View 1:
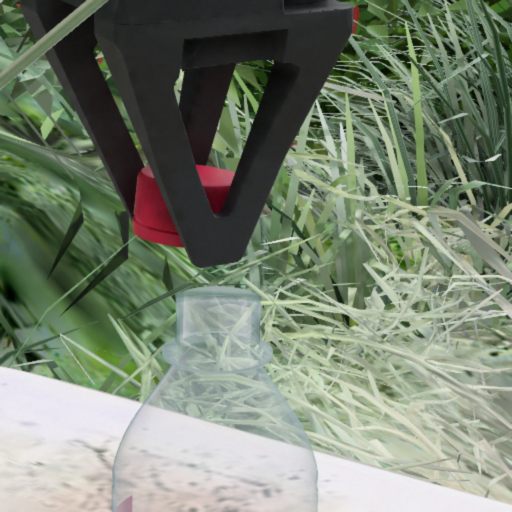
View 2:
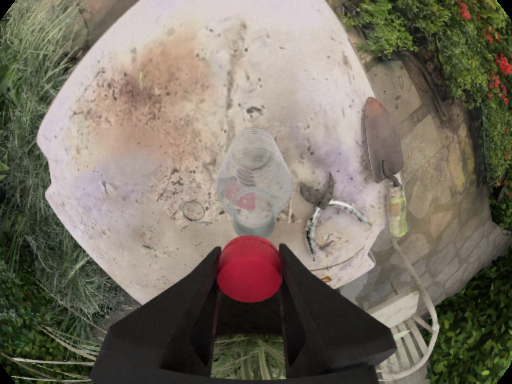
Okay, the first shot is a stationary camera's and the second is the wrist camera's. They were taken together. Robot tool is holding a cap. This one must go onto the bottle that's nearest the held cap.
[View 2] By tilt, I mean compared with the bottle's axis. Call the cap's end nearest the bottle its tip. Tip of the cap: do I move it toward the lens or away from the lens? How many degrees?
Toward the lens, 5°
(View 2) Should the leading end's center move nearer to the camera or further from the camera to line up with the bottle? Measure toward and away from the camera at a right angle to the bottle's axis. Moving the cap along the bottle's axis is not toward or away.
nearer
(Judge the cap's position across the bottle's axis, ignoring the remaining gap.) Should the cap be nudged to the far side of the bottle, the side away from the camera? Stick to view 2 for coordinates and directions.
No
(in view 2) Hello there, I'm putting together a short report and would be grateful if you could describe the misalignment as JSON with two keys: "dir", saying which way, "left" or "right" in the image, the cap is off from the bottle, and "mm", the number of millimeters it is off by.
{"dir": "left", "mm": 2}
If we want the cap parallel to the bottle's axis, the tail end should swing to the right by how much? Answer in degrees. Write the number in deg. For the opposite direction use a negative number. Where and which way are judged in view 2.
+1
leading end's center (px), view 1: [187, 234]
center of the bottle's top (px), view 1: [218, 299]
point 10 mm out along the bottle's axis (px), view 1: [218, 267]
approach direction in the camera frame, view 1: [-0.02, 0.95, 0.30]
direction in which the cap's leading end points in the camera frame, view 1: [-0.10, 0.96, 0.25]
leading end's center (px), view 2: [250, 259]
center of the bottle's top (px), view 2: [253, 224]
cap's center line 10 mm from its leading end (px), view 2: [249, 272]
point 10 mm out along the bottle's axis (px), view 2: [253, 234]
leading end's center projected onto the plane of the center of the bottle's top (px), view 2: [250, 237]
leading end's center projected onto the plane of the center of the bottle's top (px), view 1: [186, 301]
